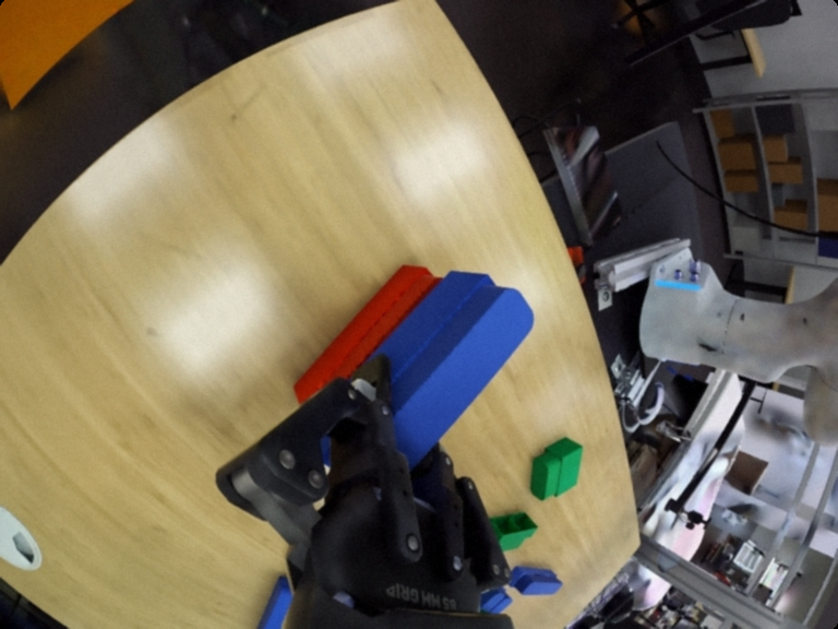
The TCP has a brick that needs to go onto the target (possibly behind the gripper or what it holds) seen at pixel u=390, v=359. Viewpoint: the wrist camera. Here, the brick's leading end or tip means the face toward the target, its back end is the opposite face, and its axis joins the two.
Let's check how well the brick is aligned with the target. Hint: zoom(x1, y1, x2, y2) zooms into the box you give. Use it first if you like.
zoom(210, 190, 530, 510)
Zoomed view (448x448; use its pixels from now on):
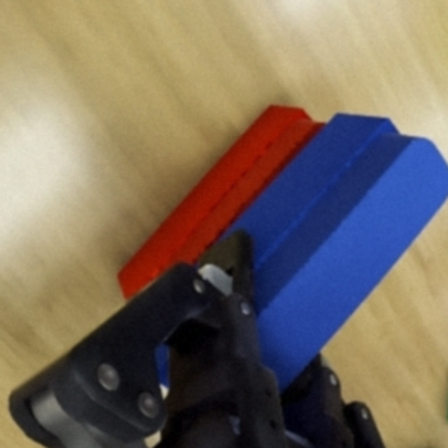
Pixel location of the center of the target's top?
x=252, y=236
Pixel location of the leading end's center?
x=261, y=243
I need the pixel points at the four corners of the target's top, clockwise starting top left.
x=322, y=113, x=357, y=156, x=184, y=356, x=136, y=323
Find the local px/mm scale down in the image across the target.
2.2
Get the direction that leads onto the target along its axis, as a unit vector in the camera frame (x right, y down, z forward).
[-0.44, -0.17, 0.88]
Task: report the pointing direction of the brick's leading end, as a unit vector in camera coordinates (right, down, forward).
[-0.42, -0.15, 0.89]
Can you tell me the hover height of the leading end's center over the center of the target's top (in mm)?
10.9 mm
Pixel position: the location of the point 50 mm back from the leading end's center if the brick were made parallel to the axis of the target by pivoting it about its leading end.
x=319, y=285
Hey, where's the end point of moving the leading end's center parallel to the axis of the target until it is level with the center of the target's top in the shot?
x=251, y=235
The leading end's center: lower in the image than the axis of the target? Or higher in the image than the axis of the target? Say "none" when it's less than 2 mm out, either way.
none
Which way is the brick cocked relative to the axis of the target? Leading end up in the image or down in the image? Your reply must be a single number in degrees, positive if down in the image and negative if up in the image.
0.9
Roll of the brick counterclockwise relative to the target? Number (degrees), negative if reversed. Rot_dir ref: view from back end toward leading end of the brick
-1.4
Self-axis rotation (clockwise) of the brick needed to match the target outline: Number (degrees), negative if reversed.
-1.4
